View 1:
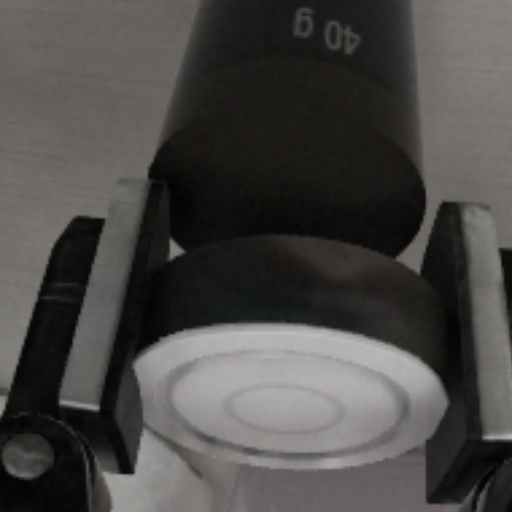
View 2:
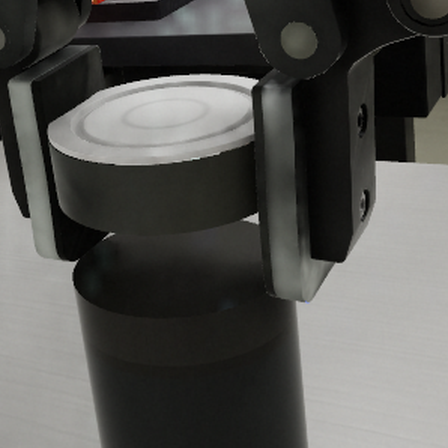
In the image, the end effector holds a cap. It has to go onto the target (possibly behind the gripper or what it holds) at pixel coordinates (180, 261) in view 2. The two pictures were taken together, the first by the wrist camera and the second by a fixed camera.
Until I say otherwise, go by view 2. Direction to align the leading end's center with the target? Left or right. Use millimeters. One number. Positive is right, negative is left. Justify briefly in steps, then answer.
Leading end at [173, 182], target at [180, 261]
Gap along the axis ≈ 17.7 mm
Pushed straight on, it lands at [185, 272]
Its miss has a component of 3.7 px right
Scale that way ≈ 5.52 px/mm
Offset = 3.7 / 5.52 = 0.7 mm
Answer: -0.7
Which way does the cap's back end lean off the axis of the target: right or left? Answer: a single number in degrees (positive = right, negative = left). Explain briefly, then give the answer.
Leading end at [173, 182]
10 mm back along its center line: [167, 128]
If it were straight, that would be at [166, 127]
The difference has a component of 0.3 px right
At about 5.92 px/mm, that's 0.3 / 5.92 = 0.1 mm
Its back end leans asin(0.1 / 10) = 1° that way, so its leading end points left
Answer: 1
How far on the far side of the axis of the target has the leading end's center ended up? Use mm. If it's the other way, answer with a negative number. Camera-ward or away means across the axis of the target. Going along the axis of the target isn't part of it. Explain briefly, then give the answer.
View 2: leading end at [173, 182], target at [180, 261]
View 1: leading end at [292, 326], target at [285, 206]
Let g be the gap along the axis, d the offset away from view 2's camera, and s the offset to the right in view 2
s ≈ 0.7 mm
In view 2 it looks 13.8 mm out along the axis: 0.89 g + 0.45 d = 13.8
In view 1 it looks 15.9 mm out along the axis: 0.76 g - 0.56 d - 0.32 s = 15.9
Solving: g = 17.8 mm, d = -4.6 mm
Answer: -4.6
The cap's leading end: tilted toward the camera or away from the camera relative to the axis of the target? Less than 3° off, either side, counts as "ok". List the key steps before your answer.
If it were straight, the cap would be seen about 68° from end-on
It's seen about 67° from end-on
Its back end leans 68 - 67 = 1° toward the camera, so its leading end points away from the camera
Answer: ok
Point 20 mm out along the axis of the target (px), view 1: [270, 324]
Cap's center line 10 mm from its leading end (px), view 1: [286, 392]
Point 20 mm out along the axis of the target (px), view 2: [167, 160]
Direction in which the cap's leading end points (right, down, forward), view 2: [0.15, 0.92, 0.35]
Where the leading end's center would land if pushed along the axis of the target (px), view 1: [302, 224]
